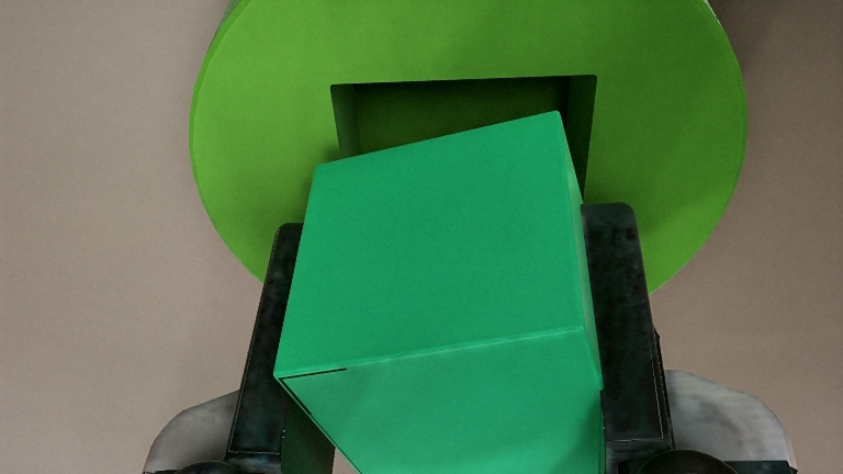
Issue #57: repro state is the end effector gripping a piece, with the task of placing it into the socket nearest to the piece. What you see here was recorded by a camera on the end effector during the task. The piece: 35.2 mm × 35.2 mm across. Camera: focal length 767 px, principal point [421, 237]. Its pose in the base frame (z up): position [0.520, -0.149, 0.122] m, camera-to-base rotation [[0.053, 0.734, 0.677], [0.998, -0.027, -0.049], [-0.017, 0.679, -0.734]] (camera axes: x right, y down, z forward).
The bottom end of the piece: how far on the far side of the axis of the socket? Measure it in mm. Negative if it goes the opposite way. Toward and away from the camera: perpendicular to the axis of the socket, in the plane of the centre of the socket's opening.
5
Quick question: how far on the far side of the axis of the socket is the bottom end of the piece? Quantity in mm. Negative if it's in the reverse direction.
5
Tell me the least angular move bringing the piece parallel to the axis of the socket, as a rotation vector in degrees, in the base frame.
[-2, -5, 0]
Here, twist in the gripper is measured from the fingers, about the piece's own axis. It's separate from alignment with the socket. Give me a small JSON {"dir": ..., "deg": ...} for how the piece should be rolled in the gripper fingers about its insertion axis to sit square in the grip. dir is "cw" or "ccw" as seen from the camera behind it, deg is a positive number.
{"dir": "cw", "deg": 9.0}
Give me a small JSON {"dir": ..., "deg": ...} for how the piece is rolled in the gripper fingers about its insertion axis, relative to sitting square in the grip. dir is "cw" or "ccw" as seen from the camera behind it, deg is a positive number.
{"dir": "ccw", "deg": 9.0}
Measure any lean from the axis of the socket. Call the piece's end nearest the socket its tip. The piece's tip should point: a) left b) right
a
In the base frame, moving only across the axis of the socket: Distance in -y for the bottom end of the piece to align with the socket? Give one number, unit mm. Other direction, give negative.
0
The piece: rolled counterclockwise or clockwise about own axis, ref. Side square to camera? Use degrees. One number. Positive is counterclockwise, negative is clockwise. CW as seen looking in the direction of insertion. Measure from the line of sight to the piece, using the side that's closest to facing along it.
16.5
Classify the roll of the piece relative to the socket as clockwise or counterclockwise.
Counterclockwise
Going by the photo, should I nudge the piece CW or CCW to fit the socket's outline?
Nudge it 15.5° CW.
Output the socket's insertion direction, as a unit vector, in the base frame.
[0.00, 0.00, -1.00]
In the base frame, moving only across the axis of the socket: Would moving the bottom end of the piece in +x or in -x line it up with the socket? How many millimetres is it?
5 mm -x
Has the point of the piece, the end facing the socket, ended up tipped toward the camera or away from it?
Toward the camera
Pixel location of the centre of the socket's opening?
[464, 184]
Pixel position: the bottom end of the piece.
[466, 221]
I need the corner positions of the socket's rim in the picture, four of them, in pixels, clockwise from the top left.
[329, 84], [597, 74], [575, 265], [358, 271]
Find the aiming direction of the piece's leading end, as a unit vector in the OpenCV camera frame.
[0.05, -0.74, 0.67]
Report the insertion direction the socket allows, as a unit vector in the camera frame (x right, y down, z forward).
[0.02, -0.68, 0.73]
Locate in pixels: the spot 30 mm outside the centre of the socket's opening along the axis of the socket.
[470, 337]
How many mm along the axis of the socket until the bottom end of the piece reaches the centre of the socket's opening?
3 mm
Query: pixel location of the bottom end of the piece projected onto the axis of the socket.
[464, 196]
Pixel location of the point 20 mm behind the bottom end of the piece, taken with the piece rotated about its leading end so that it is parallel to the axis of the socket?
[470, 321]
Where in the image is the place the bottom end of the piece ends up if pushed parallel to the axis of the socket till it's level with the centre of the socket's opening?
[466, 208]
